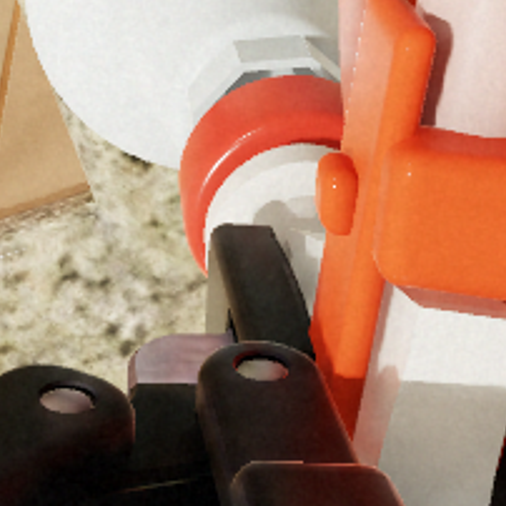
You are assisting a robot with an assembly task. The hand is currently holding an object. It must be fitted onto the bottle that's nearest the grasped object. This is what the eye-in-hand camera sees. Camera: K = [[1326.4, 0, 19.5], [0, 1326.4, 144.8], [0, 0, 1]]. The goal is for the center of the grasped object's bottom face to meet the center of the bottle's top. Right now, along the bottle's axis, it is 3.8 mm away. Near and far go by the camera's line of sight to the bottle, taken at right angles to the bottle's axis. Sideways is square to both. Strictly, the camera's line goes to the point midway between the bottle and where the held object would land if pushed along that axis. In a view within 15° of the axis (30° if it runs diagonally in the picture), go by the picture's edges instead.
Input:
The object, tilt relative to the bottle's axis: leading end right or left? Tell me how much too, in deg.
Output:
1 deg right
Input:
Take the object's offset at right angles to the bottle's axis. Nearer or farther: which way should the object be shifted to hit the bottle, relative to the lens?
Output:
Nearer
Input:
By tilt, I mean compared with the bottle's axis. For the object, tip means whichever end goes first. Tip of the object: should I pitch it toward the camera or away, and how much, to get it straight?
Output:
Away, 2°
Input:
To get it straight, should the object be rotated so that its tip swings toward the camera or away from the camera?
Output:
Away from the camera
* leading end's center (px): [287, 176]
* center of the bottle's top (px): [278, 139]
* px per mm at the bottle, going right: 6.6
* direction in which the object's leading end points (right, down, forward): [0.05, -0.41, 0.91]
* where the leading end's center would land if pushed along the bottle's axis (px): [284, 166]
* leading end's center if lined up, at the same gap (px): [281, 148]
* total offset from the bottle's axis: 5 mm
